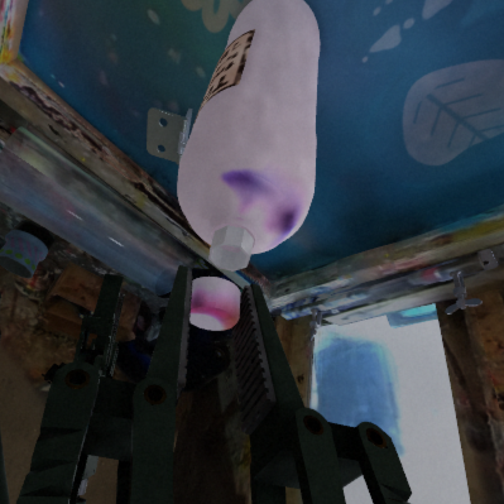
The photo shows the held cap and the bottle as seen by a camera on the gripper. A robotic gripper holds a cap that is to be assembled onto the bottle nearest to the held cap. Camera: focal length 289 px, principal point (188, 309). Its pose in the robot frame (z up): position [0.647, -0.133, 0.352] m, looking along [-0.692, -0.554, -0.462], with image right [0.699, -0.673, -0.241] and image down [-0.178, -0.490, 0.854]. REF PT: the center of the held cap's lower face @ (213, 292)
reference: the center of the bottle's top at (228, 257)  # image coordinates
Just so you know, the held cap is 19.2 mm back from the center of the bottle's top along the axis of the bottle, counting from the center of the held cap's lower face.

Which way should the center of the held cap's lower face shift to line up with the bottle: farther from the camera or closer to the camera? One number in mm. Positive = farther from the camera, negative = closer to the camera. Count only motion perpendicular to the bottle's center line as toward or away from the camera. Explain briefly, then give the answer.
Leading end at (213, 292), bottle at (228, 257)
Gap along the axis ≈ 19.2 mm
Pushed straight on, it lands at (220, 263)
Its miss has a component of 6.7 px farther from the camera
Scale that way ≈ 1.19 px/mm
Offset = 6.7 / 1.19 = 5.6 mm
Answer: -5.6
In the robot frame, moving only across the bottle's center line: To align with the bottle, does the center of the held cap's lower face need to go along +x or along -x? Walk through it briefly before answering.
Move right ≈ 3.4 mm, along [0.70, -0.72, 0.00]
Move farther from the camera ≈ -5.7 mm, along [-0.72, -0.70, 0.00]
x: 3.4 × 0.7 + -5.7 × -0.72 = 6.5 mm
Answer: +x
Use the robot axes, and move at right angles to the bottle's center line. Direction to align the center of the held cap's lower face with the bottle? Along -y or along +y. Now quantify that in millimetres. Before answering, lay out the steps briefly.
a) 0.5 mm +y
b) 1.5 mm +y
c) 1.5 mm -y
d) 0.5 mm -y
Move right ≈ 3.4 mm, along [0.70, -0.72, 0.00]
Move farther from the camera ≈ -5.7 mm, along [-0.72, -0.70, 0.00]
y: 3.4 × -0.72 + -5.7 × -0.7 = 1.5 mm
Answer: b
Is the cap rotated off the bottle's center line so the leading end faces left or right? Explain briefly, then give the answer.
Leading end at (213, 292)
10 mm back along its center line: (211, 309)
If it were straight, that would be at (209, 309)
The difference has a component of 2.0 px right
At about 2.02 px/mm, that's 2.0 / 2.02 = 1.0 mm
Its tail end leans asin(1.0 / 10) = 6° that way, so its leading end points left
Answer: left
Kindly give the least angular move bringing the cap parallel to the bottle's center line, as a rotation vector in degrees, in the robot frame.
[-3, -5, 0]
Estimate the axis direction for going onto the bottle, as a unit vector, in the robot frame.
[0.00, 0.00, -1.00]
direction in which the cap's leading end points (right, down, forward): [0.14, -0.86, 0.49]
